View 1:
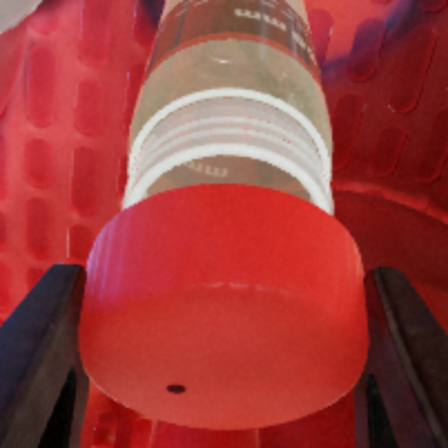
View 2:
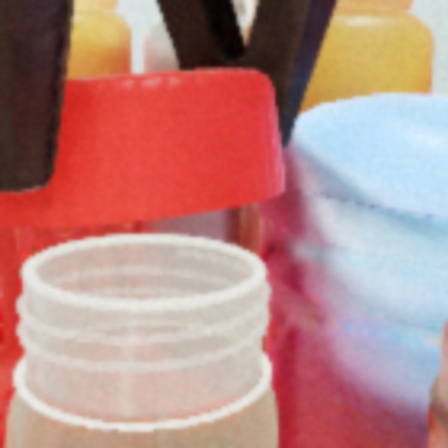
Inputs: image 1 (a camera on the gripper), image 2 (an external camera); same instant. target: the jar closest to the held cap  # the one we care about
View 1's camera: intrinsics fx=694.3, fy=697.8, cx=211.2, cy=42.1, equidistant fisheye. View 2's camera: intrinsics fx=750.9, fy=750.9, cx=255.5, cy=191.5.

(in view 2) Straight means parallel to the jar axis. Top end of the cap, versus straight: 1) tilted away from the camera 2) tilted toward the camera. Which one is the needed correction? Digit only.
2
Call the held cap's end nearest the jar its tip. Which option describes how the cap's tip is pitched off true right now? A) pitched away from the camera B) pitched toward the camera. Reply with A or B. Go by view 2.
B
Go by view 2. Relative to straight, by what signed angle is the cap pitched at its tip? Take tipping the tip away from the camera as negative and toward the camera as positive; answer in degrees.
+6.0°
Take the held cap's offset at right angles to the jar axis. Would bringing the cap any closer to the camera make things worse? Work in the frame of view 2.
No
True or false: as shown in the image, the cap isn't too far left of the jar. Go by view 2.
False
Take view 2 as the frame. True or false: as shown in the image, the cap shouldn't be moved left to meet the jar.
True
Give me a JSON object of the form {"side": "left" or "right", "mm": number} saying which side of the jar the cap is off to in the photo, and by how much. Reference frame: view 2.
{"side": "left", "mm": 1.5}
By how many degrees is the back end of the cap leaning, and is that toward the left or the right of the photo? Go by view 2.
6.2°, toward the left.
